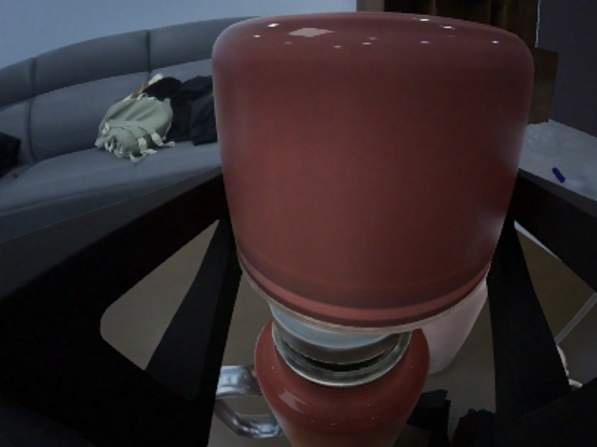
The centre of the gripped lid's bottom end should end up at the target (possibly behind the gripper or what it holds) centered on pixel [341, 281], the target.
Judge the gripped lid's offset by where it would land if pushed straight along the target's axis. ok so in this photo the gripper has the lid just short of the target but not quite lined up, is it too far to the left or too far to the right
too far to the right
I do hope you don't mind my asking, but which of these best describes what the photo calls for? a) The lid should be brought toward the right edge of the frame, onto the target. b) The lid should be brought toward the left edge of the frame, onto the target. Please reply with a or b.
b
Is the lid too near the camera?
Yes
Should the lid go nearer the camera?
No
